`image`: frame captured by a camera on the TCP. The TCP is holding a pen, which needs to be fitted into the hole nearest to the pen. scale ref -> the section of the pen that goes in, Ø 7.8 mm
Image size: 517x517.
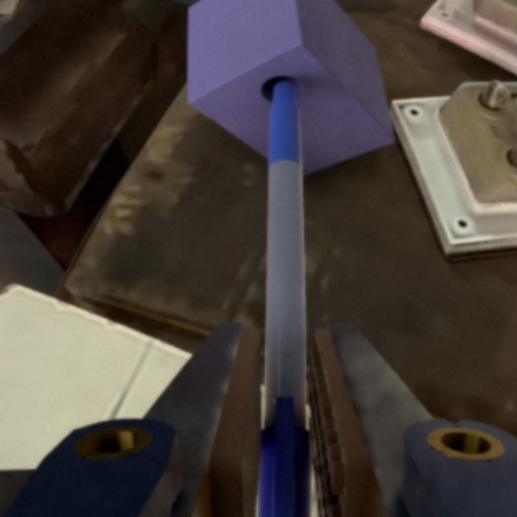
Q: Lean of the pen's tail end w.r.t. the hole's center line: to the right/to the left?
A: left
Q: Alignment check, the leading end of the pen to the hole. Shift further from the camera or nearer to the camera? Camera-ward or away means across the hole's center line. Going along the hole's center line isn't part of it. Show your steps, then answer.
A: Leading end at [284, 87], hole at [282, 89]
Gap along the axis ≈ 3.2 mm
Pushed straight in, it lands at [283, 79]
Its miss has a component of 9.8 px nearer to the camera
Scale that way ≈ 2.27 px/mm
Offset = 9.8 / 2.27 = 4.3 mm
=> further
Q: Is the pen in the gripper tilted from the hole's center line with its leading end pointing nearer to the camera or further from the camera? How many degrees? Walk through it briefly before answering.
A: If it were straight, the pen would be seen about 46° from end-on
It's seen about 34° from end-on
Its tail end leans 46 - 34 = 12° nearer to the camera, so its leading end points further from the camera
=> further, 12°
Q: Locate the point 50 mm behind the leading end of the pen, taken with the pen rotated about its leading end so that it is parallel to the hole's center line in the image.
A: [298, 234]
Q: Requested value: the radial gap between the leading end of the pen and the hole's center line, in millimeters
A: 4.4 mm
